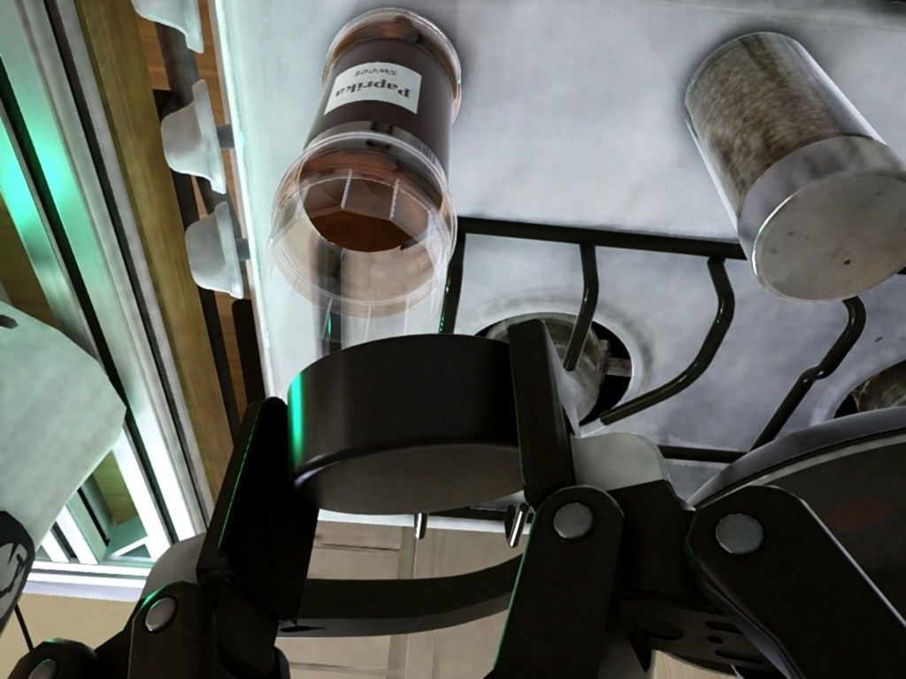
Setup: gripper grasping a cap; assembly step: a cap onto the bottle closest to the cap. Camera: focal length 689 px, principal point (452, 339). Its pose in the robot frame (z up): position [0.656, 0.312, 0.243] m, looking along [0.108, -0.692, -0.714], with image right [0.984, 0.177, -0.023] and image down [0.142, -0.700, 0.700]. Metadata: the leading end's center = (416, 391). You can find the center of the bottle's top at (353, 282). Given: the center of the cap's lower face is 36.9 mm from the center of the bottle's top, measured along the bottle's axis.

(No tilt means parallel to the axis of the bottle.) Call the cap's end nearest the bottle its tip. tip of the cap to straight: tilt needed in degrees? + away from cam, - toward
+17°
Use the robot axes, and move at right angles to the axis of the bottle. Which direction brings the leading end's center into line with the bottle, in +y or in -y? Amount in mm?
-y, 6.1 mm
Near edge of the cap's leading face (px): (440, 332)
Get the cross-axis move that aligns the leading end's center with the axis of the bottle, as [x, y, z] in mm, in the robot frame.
[-16.6, -6.1, 0.0]
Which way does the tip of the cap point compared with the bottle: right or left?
Left
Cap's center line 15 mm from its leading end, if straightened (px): (411, 452)
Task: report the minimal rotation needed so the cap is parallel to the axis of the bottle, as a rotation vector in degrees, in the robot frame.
[-17, -11, 0]
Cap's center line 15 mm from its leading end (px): (422, 464)
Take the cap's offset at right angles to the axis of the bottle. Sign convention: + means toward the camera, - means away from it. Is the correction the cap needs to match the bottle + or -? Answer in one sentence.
The correction is -.
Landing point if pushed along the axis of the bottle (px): (425, 273)
